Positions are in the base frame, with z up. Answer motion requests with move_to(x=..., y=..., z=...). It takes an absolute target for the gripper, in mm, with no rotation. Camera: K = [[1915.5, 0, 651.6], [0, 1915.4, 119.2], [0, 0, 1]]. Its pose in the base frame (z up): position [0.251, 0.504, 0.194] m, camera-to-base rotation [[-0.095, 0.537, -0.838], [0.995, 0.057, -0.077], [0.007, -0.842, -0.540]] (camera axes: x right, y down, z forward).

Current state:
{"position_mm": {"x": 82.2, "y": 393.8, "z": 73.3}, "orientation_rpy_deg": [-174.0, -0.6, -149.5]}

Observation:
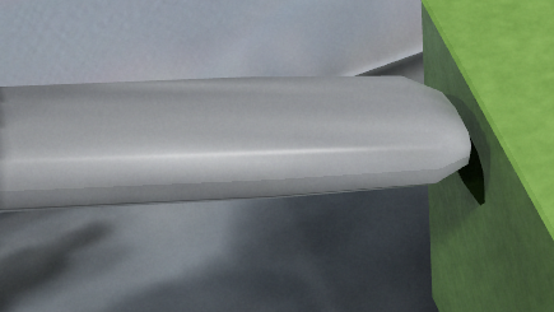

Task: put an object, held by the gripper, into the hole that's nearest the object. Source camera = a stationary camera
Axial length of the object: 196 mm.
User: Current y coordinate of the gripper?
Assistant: 393.8
